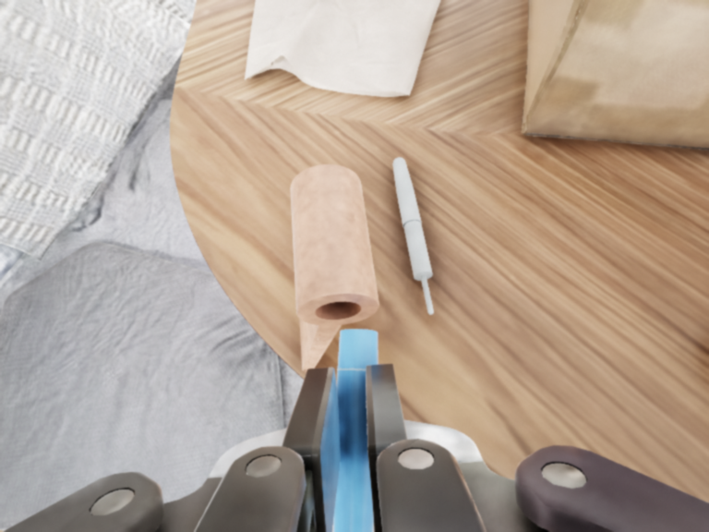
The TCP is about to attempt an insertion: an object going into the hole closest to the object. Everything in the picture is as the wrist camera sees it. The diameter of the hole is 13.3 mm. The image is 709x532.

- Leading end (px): [358, 331]
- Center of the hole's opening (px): [338, 311]
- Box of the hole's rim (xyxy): [314, 301, 361, 319]
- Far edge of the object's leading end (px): [359, 333]
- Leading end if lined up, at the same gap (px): [340, 336]
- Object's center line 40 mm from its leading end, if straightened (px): [379, 498]
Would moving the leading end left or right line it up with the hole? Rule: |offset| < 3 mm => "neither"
Left
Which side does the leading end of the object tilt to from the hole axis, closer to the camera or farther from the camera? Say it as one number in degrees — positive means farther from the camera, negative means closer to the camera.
-12
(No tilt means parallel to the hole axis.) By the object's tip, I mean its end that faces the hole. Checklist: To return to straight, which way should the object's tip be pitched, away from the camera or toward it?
The tip should be pitched 12° away from the camera.
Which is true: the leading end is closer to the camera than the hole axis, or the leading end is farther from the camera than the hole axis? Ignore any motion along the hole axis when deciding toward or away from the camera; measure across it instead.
Closer
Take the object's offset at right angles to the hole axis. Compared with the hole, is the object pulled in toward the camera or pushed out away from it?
Pulled in
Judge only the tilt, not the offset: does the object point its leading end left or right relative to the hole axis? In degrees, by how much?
Right, 8°
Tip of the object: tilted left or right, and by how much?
Right by 8°
